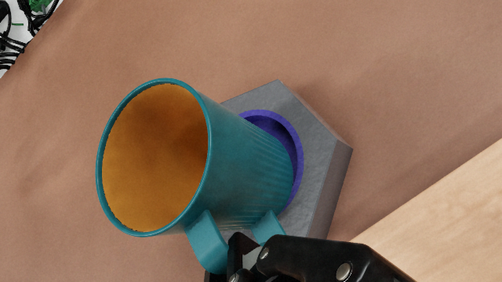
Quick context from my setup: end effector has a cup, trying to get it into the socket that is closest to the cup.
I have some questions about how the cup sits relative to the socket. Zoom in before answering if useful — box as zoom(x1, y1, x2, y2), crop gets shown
zoom(90, 22, 350, 282)
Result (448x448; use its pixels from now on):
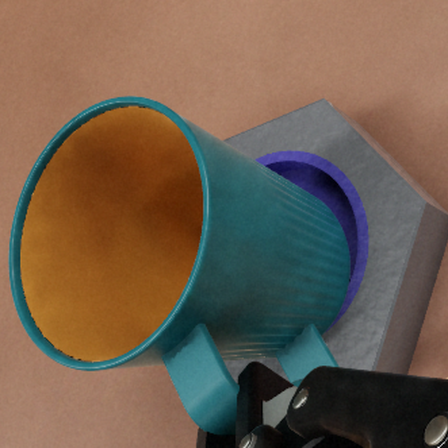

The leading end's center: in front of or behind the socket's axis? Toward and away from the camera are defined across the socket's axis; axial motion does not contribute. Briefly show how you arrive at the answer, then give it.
Leading end at (276, 271), socket at (275, 248)
Gap along the axis ≈ 0.2 mm
Pushed straight in, it lands at (276, 271)
Its miss has a component of 7.2 px toward the viewer
Scale that way ≈ 2.02 px/mm
Offset = 7.2 / 2.02 = 3.6 mm
So: in front
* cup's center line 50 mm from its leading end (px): (200, 252)
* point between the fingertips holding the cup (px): (255, 412)
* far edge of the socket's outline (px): (208, 229)
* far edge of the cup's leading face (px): (213, 253)
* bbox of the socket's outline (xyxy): [204, 161, 357, 339]
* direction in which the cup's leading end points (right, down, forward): [0.53, 0.21, 0.82]
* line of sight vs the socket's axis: 34 degrees
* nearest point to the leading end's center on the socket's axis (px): (275, 247)
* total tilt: 0 degrees
